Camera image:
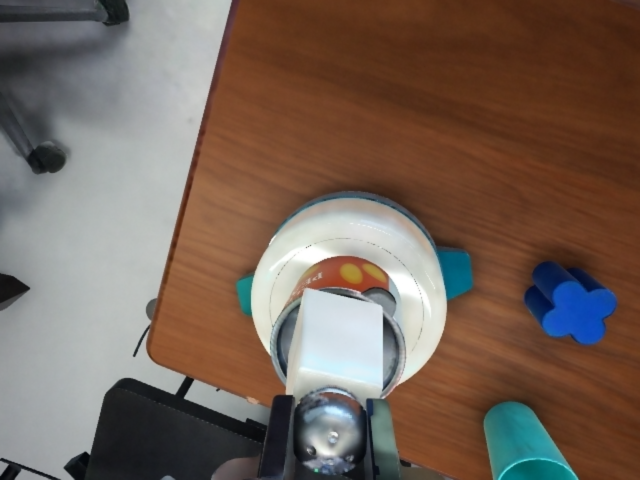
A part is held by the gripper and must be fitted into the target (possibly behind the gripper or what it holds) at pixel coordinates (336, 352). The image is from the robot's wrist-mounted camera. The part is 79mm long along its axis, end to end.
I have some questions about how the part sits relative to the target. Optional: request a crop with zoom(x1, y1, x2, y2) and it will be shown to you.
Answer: zoom(210, 110, 580, 480)
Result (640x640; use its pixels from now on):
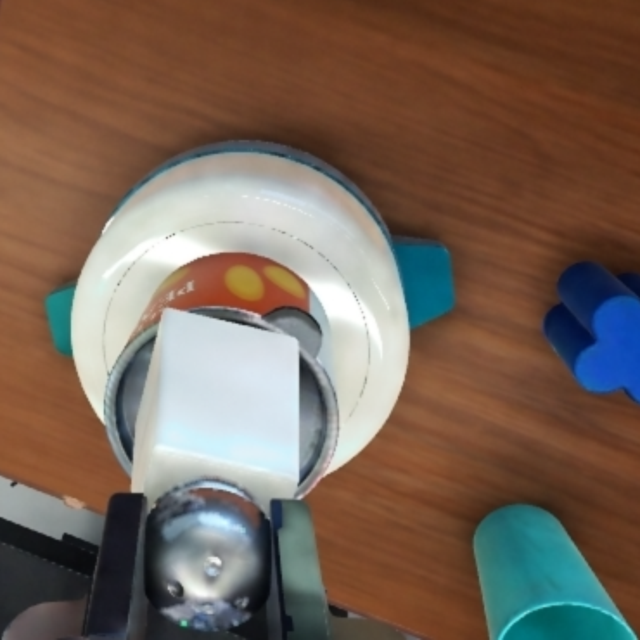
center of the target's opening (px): (218, 419)
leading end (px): (215, 381)
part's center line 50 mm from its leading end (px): (210, 495)
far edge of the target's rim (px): (197, 509)
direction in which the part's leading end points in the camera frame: [0.05, -0.27, 0.96]
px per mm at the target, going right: 3.7
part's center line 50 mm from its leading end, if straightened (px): (188, 490)
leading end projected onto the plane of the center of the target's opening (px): (218, 369)
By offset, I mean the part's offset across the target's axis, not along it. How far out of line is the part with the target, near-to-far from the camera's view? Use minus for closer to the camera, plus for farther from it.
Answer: -15 mm
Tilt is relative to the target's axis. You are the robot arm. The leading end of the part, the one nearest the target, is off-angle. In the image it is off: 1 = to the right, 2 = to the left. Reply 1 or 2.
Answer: 2
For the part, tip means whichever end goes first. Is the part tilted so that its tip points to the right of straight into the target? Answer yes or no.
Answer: no
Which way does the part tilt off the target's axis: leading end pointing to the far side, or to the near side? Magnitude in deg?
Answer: 0°
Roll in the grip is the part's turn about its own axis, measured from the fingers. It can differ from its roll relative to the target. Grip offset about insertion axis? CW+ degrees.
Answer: +12°
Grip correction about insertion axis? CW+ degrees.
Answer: -12°
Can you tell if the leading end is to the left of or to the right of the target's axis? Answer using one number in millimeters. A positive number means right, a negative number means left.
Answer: -3
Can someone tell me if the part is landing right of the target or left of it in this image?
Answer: It's landing left of it.
